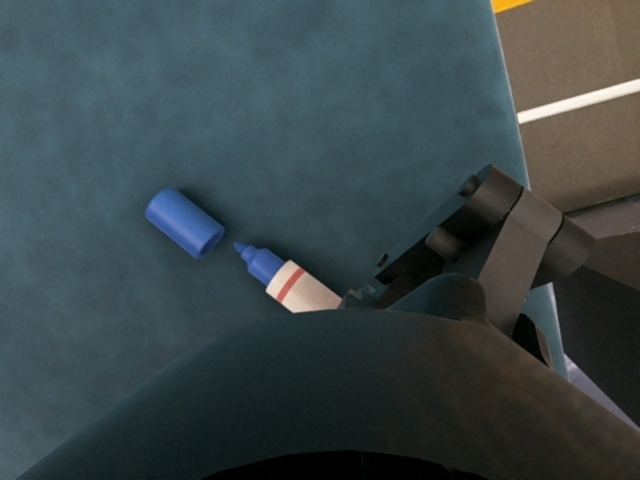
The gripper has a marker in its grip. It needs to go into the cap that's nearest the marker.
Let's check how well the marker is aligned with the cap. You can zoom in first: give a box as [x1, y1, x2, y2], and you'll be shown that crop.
[150, 180, 280, 310]
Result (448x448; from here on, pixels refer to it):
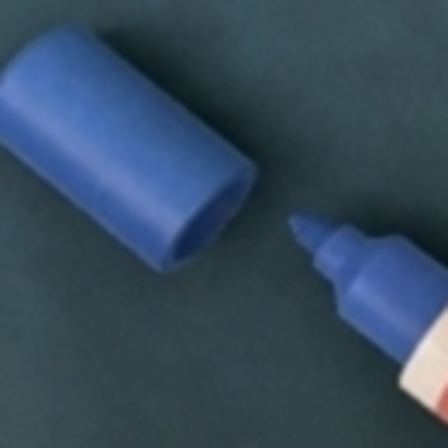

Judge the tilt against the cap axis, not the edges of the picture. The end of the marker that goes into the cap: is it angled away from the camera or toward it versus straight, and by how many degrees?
Away from the camera, 7°

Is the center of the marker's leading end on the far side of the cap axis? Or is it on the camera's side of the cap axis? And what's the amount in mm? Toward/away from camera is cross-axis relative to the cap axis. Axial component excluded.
1.7 mm to the camera's side
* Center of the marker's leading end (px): [292, 215]
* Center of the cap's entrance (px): [210, 220]
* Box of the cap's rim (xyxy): [174, 179, 245, 260]
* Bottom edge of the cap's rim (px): [175, 260]
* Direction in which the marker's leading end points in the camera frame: [-0.80, -0.59, 0.13]
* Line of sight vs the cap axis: 77 degrees

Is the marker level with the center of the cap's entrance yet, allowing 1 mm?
No
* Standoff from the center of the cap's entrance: 8.3 mm
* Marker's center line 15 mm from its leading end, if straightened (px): [379, 285]
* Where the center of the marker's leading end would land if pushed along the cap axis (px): [244, 176]
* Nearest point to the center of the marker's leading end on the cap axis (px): [258, 259]
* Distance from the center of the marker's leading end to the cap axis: 7.5 mm
